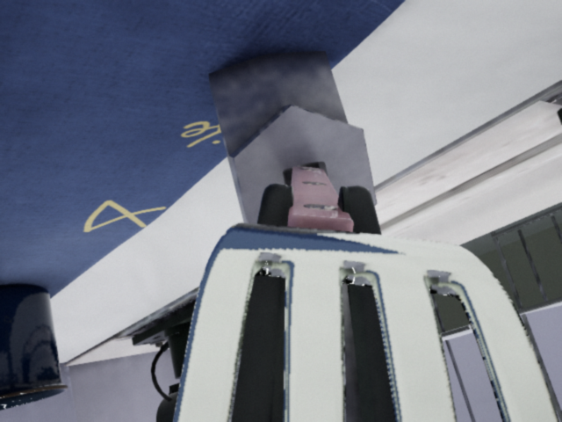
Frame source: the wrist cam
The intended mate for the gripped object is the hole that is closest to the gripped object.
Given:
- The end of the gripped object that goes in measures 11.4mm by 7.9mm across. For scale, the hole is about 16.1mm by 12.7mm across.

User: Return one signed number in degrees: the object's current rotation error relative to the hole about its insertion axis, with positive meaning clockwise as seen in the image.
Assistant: 17

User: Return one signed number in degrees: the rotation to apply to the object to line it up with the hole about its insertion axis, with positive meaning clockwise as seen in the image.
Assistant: -17

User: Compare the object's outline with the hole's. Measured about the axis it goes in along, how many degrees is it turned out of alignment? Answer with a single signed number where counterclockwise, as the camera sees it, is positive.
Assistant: -17 degrees

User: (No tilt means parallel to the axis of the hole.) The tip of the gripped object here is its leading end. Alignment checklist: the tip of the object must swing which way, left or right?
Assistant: left

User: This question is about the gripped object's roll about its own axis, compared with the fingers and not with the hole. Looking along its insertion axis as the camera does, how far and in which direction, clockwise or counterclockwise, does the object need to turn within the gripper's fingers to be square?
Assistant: It needs to turn 5° counterclockwise in the fingers.

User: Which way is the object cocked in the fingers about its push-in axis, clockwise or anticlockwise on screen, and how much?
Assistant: clockwise, 5°

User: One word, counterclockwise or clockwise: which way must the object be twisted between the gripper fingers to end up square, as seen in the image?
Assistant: counterclockwise

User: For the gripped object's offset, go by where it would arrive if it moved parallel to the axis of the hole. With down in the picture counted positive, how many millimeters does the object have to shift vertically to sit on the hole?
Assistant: 2 mm

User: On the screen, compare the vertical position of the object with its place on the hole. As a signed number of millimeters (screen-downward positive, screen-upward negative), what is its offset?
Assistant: -2 mm
